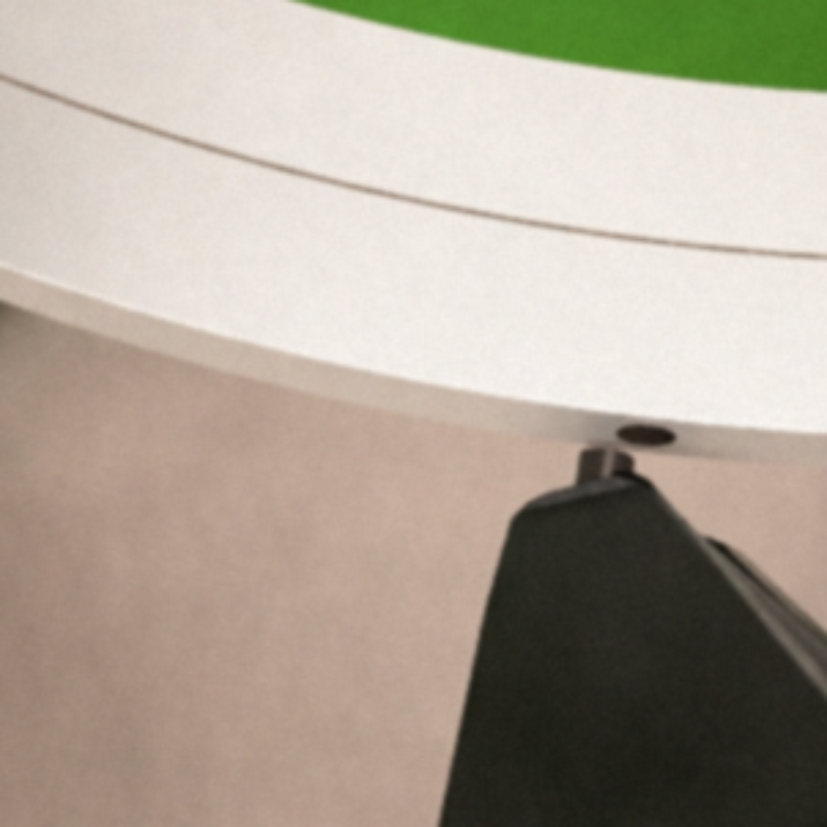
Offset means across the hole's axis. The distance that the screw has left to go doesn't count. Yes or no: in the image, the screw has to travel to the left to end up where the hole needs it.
No

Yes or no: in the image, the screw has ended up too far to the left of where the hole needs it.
Yes

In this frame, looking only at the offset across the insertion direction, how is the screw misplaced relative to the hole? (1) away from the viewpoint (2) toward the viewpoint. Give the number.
1

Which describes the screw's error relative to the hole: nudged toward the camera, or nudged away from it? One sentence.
It's nudged away from the camera.
